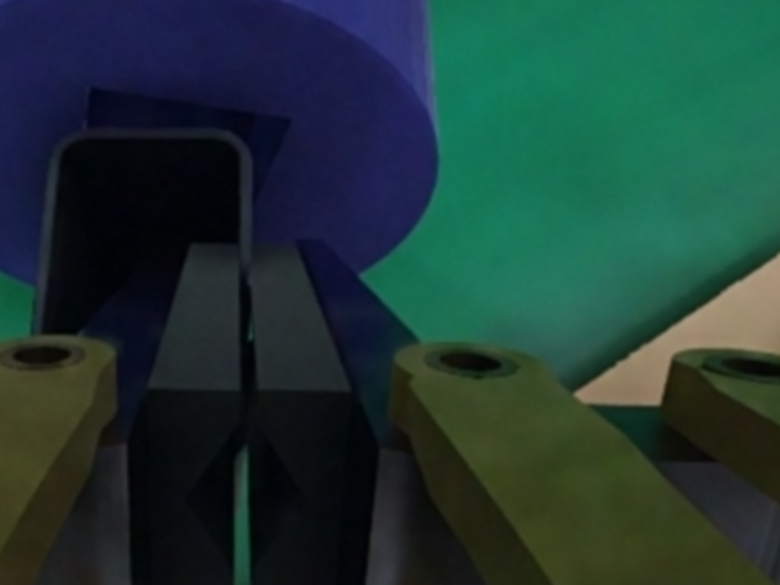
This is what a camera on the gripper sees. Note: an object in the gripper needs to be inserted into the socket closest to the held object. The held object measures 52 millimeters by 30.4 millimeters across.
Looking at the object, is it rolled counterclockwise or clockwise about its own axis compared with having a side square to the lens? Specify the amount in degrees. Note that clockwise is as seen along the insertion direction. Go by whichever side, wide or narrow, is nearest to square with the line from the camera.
6 deg counterclockwise

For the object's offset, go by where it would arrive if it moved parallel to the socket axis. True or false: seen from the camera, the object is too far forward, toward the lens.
True

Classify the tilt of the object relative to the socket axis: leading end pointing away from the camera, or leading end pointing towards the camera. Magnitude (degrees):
1 deg towards

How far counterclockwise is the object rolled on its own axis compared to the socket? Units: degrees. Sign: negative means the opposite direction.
12

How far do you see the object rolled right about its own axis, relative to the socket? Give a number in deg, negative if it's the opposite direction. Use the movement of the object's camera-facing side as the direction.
-12
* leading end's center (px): (163, 220)
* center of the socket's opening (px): (166, 201)
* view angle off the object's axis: 58 deg
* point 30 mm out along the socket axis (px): (157, 347)
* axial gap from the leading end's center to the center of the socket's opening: 6.3 mm
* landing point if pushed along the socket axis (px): (165, 191)
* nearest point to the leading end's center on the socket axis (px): (164, 230)
